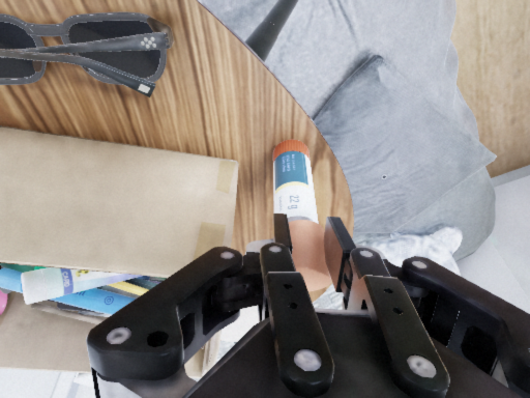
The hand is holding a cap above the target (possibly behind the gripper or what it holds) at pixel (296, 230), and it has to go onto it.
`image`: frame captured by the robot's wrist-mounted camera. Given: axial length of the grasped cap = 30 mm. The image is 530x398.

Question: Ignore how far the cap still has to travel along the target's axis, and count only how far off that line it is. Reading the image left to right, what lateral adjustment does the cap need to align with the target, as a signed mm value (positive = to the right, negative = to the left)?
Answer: -2.1 mm

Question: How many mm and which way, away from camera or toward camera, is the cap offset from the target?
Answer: 6.6 mm toward the camera.
